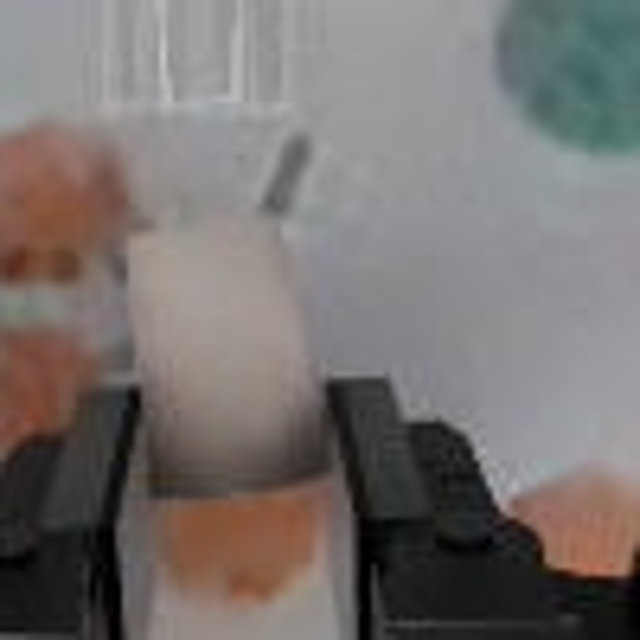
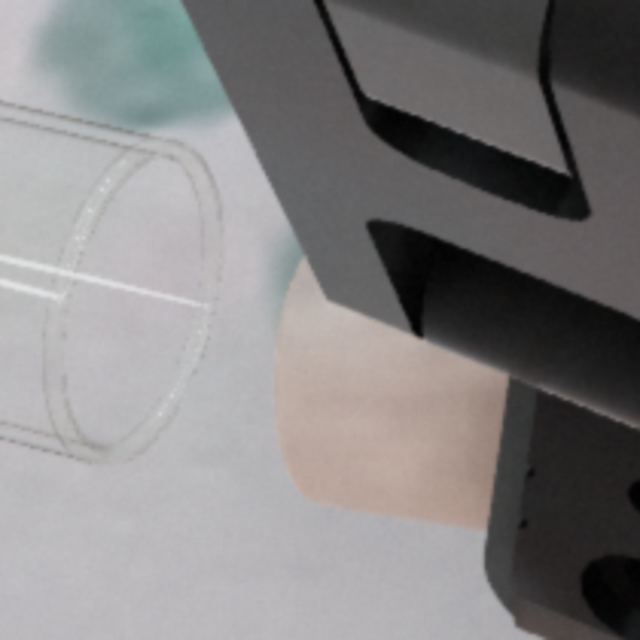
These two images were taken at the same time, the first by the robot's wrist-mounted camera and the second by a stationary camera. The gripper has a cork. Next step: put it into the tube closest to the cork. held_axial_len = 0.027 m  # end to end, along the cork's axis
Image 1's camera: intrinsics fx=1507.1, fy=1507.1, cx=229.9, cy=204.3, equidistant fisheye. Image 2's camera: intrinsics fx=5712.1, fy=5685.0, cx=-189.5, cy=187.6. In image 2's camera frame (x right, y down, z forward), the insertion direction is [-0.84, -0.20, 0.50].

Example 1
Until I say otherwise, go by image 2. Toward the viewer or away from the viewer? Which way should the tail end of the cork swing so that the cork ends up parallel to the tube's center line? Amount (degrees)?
Toward, 3°
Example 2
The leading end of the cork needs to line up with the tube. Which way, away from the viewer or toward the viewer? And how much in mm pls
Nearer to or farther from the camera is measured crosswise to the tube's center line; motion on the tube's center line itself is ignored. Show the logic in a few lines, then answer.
Image 2: leading end at (323, 365), tube at (143, 304)
Image 1: leading end at (200, 226), tube at (200, 111)
Let g be the gap along the axis, d the offset away from image 2's camera, and s the offset downward in image 2
s ≈ 1.0 mm
In image 2 it looks 10.8 mm out along the axis: 0.89 g + 0.45 d = 10.8
In image 1 it looks -0.1 mm across the axis (right is positive): 0.71 d - 0.7 s = -0.1
Solving: g = 11.7 mm, d = 0.8 mm
So: Toward, 0.8 mm
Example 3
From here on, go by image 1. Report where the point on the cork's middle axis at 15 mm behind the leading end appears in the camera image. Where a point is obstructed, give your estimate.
(223, 370)
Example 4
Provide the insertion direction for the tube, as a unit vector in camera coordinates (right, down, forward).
[-0.02, -1.00, -0.01]
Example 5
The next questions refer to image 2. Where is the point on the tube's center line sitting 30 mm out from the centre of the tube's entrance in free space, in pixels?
(615, 419)
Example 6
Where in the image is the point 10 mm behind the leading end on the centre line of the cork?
(488, 378)
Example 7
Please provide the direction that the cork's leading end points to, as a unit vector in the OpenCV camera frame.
[-0.89, -0.06, 0.46]
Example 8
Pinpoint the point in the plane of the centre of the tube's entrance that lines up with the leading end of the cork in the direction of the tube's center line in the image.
(145, 321)
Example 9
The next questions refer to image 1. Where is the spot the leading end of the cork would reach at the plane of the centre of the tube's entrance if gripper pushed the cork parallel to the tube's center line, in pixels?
(198, 112)
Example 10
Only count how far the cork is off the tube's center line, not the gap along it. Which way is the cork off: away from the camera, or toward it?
away
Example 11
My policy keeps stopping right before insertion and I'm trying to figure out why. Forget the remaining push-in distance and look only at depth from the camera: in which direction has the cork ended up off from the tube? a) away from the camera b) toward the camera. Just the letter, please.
a
